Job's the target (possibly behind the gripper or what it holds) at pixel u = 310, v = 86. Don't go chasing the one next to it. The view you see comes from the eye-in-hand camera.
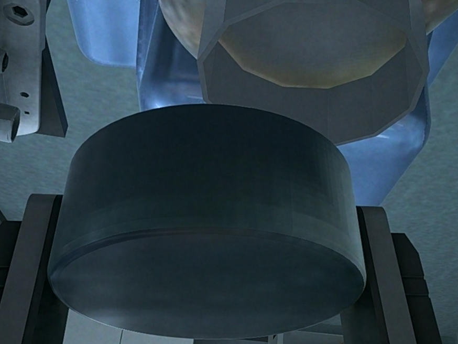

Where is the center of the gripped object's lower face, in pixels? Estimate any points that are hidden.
(212, 193)
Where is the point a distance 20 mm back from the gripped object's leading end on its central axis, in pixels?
(211, 278)
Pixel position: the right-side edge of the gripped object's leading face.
(350, 192)
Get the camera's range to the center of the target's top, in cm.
13.3 cm
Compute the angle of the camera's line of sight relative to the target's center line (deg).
50.2°
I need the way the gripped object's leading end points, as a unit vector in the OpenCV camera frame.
[-0.02, -0.87, 0.50]
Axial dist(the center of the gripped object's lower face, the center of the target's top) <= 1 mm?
no
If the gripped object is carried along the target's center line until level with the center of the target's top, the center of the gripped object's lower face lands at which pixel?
(225, 86)
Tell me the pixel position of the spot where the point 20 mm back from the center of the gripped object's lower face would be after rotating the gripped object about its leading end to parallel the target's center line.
(202, 279)
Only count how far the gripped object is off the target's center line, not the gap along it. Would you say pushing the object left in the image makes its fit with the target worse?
Yes
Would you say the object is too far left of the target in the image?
Yes
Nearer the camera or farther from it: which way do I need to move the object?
Nearer the camera.
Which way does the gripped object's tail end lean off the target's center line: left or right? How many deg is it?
right, 5.3°
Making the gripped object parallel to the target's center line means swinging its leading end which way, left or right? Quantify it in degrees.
right, 5.3°
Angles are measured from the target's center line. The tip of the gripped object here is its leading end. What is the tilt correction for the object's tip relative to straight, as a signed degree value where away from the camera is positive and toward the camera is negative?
-2.7°
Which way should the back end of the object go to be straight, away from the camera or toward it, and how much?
Away from the camera, 2.7 degrees.
